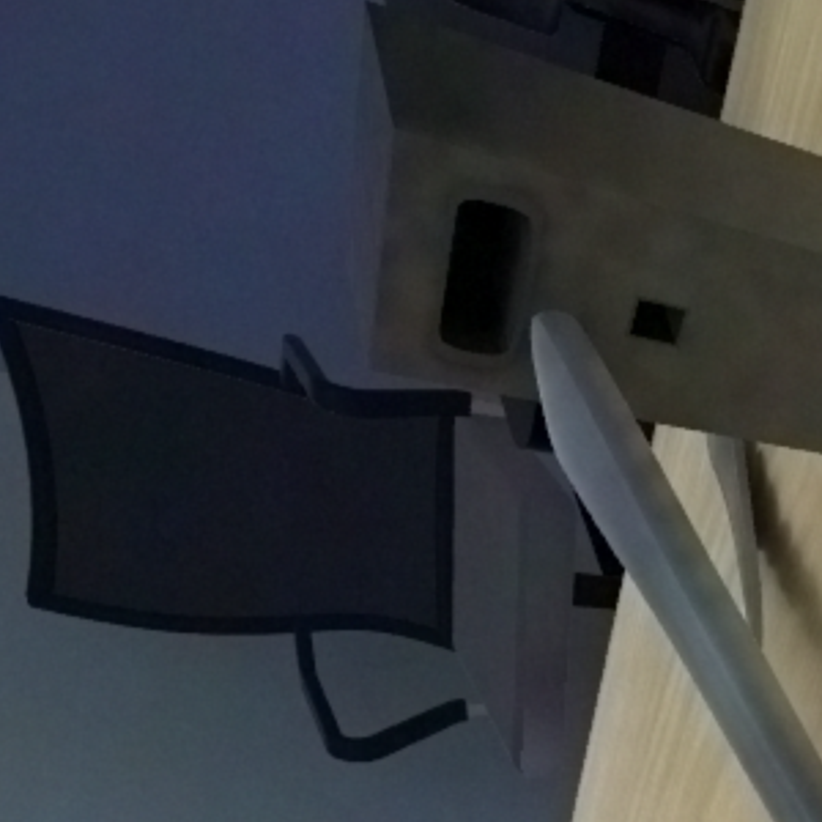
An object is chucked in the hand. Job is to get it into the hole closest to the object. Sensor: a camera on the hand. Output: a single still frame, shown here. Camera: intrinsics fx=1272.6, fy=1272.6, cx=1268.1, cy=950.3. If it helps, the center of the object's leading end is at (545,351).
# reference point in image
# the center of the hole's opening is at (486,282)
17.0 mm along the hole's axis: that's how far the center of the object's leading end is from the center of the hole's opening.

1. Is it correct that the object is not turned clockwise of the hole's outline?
Yes
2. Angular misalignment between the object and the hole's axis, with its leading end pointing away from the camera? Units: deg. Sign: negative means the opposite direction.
7
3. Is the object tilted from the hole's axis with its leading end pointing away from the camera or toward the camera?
Away
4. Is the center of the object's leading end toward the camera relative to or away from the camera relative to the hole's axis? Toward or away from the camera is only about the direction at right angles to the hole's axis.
Toward
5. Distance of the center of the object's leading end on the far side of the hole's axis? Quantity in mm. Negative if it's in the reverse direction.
-4.3
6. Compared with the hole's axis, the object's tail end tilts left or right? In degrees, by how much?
10° right
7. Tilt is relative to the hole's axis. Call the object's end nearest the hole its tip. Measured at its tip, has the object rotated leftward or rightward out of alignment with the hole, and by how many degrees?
Leftward, 10°
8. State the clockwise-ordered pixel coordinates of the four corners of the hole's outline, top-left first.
(459,193), (539,215), (510,359), (436,345)
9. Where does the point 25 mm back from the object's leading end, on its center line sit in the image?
(619,481)
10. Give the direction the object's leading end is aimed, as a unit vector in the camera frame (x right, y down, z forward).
[-0.54, -0.78, 0.32]
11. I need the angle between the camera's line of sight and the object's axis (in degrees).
37
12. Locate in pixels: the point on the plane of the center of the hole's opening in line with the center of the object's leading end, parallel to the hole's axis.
(520,253)
